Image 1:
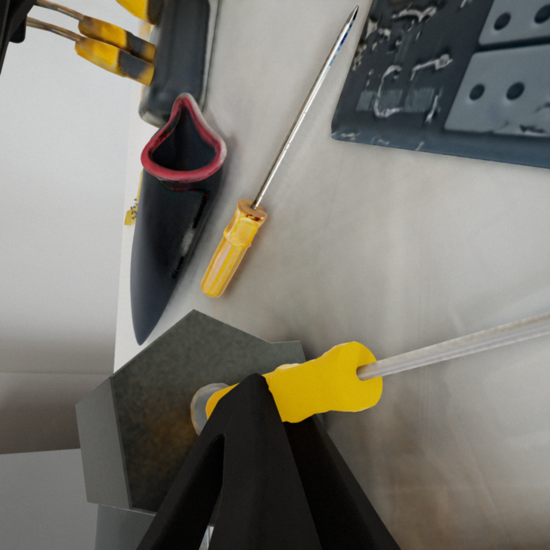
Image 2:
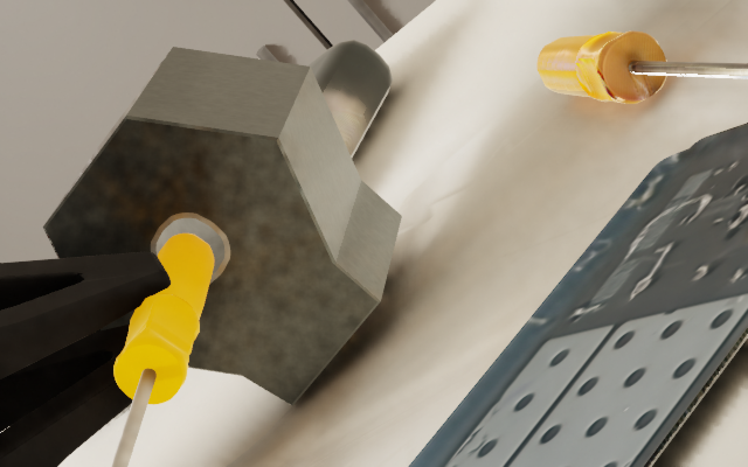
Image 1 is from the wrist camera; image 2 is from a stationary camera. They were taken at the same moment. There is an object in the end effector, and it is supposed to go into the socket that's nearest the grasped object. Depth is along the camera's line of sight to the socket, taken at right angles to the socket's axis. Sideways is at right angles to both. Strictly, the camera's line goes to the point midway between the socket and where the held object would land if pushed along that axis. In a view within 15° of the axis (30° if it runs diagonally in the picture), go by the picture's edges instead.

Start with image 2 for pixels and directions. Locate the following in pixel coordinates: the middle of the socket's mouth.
(190, 250)
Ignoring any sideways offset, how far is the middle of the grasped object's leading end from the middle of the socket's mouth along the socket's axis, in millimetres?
2 mm
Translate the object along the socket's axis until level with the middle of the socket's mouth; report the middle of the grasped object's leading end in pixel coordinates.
(189, 251)
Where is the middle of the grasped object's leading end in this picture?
(188, 254)
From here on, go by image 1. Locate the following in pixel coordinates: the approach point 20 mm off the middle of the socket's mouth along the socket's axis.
(253, 401)
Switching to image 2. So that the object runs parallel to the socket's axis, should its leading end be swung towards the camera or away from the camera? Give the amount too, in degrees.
1 deg away
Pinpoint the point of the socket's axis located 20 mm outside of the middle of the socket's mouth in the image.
(171, 288)
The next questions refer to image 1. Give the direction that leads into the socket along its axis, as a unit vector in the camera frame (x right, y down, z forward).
[-0.55, 0.39, 0.74]
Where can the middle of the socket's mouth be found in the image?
(217, 411)
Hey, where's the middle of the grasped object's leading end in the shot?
(220, 411)
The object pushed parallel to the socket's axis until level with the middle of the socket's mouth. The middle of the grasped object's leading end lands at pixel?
(217, 412)
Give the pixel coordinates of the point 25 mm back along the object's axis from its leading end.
(275, 396)
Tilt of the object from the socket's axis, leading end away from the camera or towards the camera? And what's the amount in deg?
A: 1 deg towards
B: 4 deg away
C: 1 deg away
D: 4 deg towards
D
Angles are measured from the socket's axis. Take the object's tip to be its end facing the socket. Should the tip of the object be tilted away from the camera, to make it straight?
Yes
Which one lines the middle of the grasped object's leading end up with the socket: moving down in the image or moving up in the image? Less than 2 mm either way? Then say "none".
none
